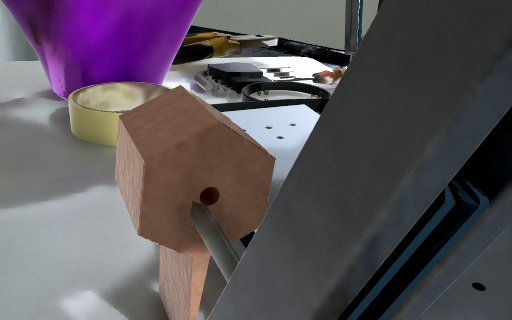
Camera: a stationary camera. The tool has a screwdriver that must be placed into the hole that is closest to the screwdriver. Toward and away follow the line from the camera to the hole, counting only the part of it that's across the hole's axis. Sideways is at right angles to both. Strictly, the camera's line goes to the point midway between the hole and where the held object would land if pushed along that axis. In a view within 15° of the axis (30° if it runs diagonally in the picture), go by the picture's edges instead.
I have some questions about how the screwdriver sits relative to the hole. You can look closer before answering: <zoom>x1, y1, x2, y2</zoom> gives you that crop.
<zoom>130, 150, 250, 270</zoom>
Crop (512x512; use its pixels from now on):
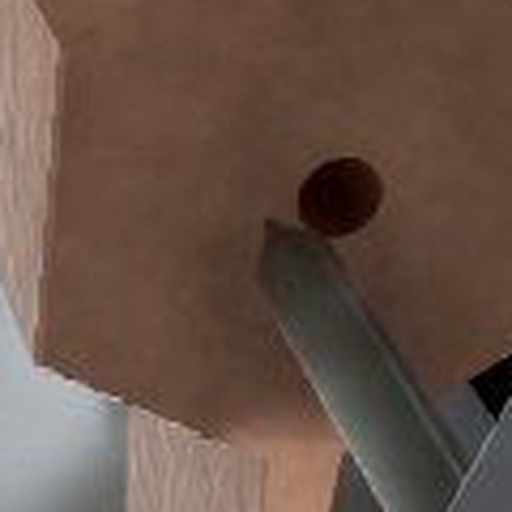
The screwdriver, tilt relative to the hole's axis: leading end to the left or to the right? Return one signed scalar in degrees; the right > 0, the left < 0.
1
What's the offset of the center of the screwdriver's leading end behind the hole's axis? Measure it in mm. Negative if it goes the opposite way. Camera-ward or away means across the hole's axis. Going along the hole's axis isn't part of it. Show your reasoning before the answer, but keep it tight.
Leading end at (265, 217), hole at (340, 197)
Gap along the axis ≈ 4.3 mm
Pushed straight in, it lands at (247, 189)
Its miss has a component of 60.4 px toward the viewer
Scale that way ≈ 11.92 px/mm
Offset = 60.4 / 11.92 = 5.1 mm
Final answer: -5.1
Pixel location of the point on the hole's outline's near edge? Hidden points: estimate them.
(318, 166)
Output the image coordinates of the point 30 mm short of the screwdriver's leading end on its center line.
(422, 479)
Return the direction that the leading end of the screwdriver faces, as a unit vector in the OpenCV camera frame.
[-0.40, -0.42, 0.82]
